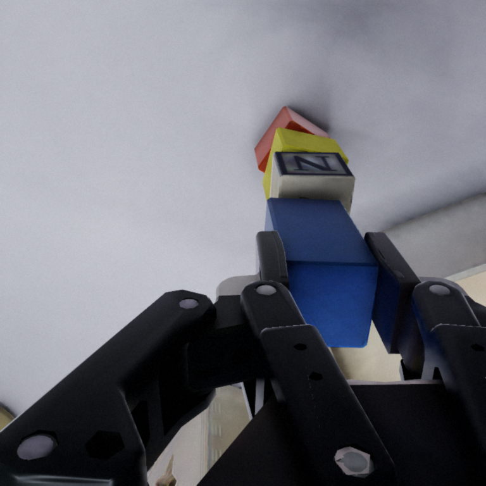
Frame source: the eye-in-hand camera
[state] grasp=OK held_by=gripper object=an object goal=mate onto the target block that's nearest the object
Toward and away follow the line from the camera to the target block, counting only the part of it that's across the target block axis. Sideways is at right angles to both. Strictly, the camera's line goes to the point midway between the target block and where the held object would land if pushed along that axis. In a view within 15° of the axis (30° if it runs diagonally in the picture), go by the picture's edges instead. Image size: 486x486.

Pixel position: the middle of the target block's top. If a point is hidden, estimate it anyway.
(314, 210)
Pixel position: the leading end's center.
(300, 233)
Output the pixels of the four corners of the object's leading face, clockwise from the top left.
(266, 196), (341, 199), (332, 267), (261, 264)
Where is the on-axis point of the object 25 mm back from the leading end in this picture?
(309, 259)
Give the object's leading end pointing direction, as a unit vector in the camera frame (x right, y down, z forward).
[-0.03, -0.40, 0.92]
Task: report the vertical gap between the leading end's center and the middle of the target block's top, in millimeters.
4
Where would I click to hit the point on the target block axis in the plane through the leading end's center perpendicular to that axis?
(316, 215)
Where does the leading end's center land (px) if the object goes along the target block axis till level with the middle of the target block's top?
(299, 228)
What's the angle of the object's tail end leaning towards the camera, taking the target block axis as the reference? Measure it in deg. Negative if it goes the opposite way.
5
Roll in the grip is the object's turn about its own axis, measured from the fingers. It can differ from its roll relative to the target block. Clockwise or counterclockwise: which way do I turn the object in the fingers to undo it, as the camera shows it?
counterclockwise
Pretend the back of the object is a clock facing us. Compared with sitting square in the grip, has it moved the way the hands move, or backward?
It has moved the way the hands move, 2°.
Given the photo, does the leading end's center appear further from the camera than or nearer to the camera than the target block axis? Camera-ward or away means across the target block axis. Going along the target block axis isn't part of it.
Further
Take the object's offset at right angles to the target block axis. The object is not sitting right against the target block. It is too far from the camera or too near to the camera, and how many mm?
Too far from the camera, by 5 mm.
